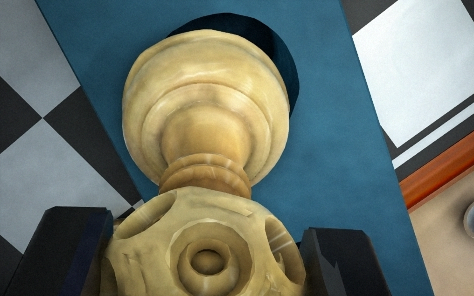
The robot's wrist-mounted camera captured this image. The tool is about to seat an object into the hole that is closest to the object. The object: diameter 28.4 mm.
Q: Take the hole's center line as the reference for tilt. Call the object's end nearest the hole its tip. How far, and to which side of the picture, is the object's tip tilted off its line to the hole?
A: 3.1° to the right

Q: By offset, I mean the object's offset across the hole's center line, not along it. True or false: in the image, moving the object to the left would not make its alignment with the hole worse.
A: False

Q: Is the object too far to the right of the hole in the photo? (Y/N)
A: N

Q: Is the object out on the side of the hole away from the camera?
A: No

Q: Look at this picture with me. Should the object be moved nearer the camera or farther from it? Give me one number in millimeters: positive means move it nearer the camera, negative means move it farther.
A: -0.8 mm

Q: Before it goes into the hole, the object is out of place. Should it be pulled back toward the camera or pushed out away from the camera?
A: Pushed out

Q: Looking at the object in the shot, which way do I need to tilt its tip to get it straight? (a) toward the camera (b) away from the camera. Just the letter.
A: b

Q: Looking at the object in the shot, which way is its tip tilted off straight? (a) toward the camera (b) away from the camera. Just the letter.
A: a
